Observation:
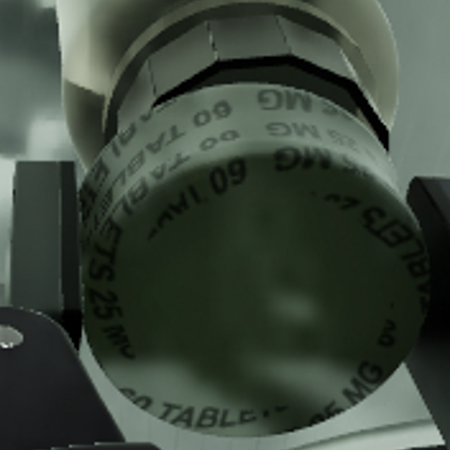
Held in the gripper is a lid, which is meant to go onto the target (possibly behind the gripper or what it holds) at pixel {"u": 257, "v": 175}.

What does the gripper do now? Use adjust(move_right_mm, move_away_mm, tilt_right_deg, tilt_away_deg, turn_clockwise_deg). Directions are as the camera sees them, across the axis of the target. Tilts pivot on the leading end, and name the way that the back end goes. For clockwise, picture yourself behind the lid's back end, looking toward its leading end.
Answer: adjust(4.3, -0.4, 1, 0, 0)
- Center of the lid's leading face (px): (236, 231)
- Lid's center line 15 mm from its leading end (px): (256, 304)
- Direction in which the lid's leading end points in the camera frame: [0.00, -0.46, 0.89]
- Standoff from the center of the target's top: 10.4 mm
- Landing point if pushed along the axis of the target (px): (224, 187)
